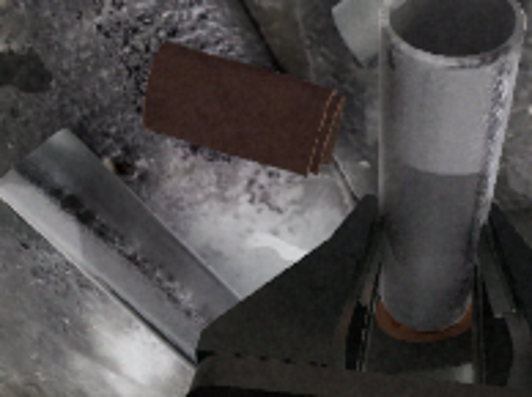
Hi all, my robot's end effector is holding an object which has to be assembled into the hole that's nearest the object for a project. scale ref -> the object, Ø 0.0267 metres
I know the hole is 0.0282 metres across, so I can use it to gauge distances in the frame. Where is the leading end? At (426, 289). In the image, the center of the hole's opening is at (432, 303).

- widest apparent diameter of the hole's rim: 94 px
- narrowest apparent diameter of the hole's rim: 55 px
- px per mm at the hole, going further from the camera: 2.0
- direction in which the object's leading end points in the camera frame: [0.00, 0.67, 0.74]
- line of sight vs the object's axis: 31°
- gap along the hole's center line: 8.6 mm
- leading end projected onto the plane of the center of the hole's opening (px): (431, 313)

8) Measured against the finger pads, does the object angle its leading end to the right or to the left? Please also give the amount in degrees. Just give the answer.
1° right

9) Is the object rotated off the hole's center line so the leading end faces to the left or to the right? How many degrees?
9° left

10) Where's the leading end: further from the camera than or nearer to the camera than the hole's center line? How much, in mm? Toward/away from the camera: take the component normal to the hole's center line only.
4.7 mm nearer

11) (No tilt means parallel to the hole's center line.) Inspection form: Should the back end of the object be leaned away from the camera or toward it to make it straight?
The back end should be leaned 27° away from the camera.

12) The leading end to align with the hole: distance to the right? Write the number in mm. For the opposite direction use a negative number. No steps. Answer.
+0.8
